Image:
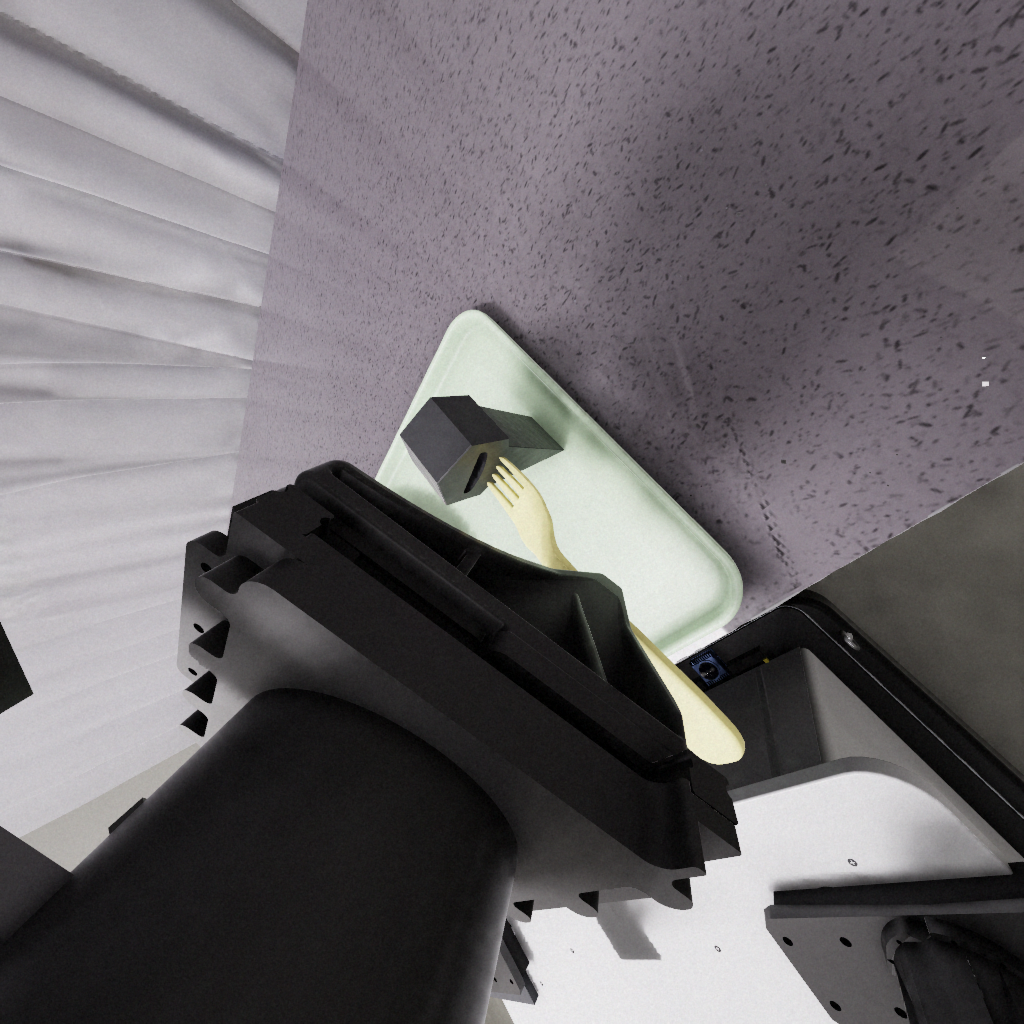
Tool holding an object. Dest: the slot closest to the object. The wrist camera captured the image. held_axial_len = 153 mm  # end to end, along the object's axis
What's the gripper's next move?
Move the object 8 mm left and 9 mm closer to the camera. Then guide it straight in.
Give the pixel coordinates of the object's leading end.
(495, 469)
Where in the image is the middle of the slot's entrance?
(476, 473)
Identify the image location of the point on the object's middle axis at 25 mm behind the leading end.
(524, 503)
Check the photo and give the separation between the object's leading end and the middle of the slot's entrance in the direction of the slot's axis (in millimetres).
1
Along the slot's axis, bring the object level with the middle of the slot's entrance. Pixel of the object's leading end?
(494, 469)
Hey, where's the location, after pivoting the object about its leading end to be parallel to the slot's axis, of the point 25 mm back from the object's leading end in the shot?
(524, 503)
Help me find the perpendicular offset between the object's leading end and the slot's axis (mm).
12
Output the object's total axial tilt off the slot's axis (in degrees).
0
